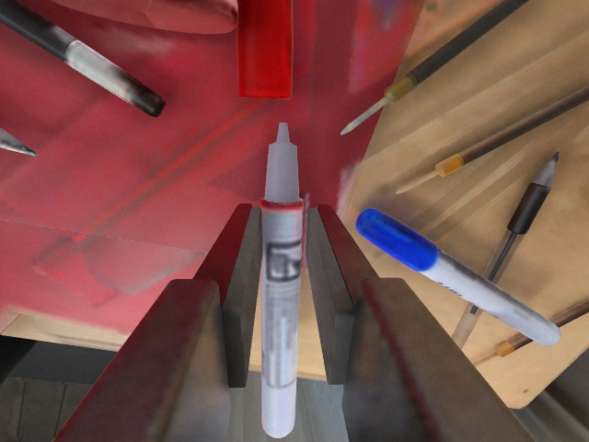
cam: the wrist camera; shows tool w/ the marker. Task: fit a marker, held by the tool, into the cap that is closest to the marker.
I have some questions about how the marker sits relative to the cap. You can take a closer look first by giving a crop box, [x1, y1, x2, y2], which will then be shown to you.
[200, 50, 360, 210]
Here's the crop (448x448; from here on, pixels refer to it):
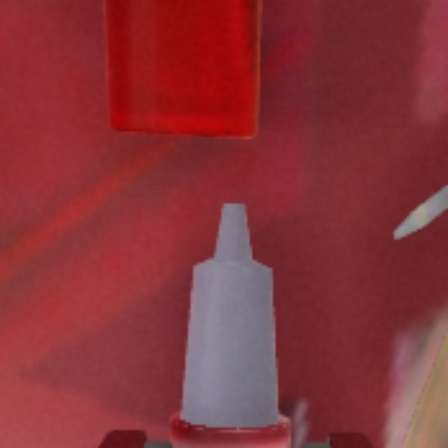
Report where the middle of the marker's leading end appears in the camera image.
(234, 204)
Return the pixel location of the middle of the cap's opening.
(183, 135)
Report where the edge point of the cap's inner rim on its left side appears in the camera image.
(120, 131)
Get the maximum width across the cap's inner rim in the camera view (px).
126 px
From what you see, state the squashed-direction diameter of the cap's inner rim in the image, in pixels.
2 px
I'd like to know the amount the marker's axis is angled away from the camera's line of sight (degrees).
86°
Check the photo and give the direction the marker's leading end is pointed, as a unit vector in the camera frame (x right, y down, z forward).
[0.04, -0.96, -0.27]
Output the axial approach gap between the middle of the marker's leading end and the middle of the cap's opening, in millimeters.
7 mm
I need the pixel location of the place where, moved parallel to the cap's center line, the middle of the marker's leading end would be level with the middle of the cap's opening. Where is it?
(236, 138)
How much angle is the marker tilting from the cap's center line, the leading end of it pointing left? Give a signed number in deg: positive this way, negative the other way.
0
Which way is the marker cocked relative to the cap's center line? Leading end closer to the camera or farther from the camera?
farther
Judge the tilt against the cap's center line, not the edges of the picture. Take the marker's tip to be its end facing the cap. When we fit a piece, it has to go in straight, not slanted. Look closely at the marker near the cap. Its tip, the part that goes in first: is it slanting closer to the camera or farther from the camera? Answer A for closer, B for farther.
B
